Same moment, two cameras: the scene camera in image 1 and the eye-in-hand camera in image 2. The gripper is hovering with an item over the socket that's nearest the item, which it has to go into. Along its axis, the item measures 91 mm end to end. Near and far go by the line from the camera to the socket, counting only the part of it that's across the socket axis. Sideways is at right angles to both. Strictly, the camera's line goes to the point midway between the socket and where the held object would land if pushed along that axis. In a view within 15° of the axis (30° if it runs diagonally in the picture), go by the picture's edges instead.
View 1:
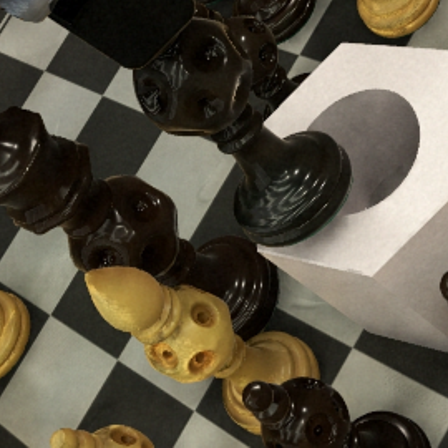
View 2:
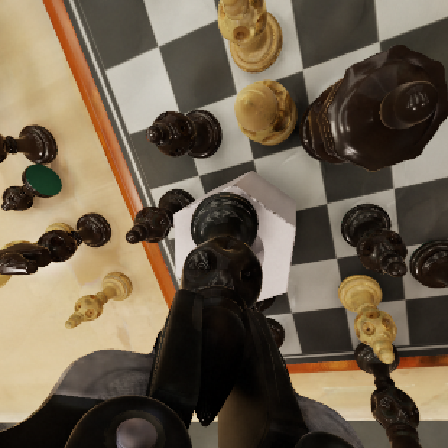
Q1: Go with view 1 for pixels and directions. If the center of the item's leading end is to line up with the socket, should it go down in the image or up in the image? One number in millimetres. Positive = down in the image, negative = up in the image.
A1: -17.7
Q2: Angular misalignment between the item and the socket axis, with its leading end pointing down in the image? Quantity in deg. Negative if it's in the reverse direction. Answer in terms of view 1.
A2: +6
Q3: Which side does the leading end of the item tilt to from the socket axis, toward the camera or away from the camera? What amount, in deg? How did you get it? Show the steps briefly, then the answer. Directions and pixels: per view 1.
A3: If it were straight, the item would be seen about 42° from end-on
It's seen about 53° from end-on
Its rear end leans 53 - 42 = 11° away from the camera, so its leading end points toward the camera
Answer: 11 degrees toward
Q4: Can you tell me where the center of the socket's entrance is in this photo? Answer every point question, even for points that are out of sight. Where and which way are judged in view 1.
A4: (354, 150)
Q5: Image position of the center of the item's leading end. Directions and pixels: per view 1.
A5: (299, 197)
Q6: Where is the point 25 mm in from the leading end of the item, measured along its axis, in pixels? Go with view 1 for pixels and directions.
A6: (242, 134)
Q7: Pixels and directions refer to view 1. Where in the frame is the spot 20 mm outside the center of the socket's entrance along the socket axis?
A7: (314, 113)
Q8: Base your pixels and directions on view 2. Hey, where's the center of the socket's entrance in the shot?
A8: (230, 254)
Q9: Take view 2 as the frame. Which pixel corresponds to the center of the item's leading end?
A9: (225, 223)
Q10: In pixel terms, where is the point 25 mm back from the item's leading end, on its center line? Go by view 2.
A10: (223, 248)
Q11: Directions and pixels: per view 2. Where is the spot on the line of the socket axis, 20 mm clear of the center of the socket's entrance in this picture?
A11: (220, 271)
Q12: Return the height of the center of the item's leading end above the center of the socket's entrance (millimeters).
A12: 4.9
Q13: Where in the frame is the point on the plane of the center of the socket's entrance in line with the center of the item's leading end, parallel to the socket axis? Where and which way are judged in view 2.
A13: (227, 220)
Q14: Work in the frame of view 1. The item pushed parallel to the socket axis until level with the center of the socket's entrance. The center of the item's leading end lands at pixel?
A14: (309, 205)
